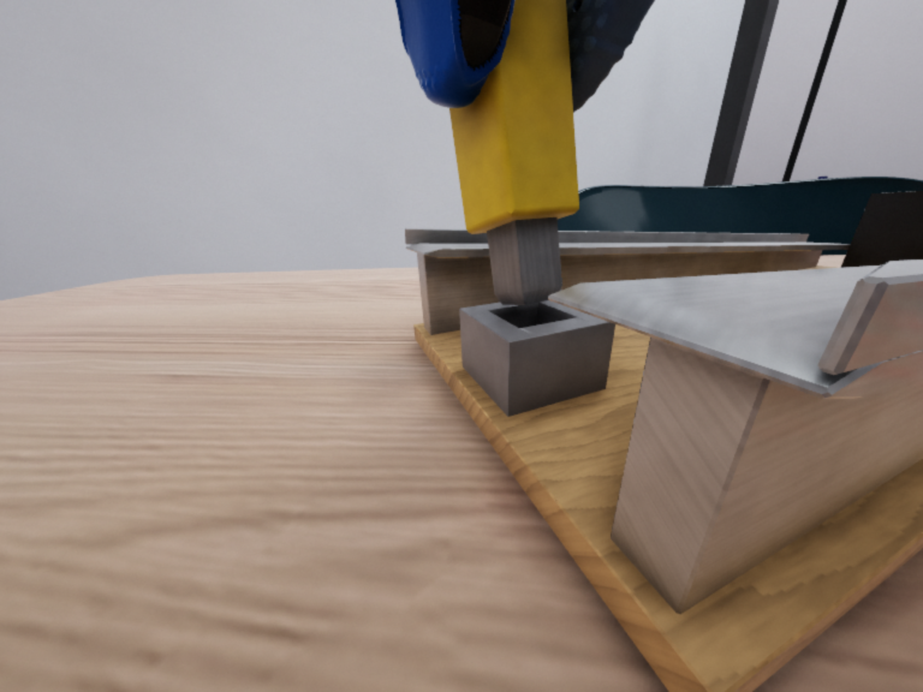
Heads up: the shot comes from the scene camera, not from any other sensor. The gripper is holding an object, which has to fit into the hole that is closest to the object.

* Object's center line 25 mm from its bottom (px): (517, 194)
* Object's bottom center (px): (528, 301)
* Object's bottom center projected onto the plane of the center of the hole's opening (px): (528, 313)
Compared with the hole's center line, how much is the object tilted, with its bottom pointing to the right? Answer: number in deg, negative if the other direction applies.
7.9
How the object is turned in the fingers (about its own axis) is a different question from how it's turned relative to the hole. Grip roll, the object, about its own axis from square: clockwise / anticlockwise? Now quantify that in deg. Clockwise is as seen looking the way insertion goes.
5.4 deg clockwise
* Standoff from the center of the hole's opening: 3.1 mm
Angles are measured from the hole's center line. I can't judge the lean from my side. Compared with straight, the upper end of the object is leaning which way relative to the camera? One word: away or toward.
away
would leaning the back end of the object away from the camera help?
no
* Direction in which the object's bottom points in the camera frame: [0.15, 0.97, 0.21]
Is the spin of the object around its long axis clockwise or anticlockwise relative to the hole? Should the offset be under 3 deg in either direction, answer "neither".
Anticlockwise
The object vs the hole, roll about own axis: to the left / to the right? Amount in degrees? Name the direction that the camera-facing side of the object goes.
6.5 deg right
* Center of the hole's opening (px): (530, 313)
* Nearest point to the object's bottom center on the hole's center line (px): (530, 301)
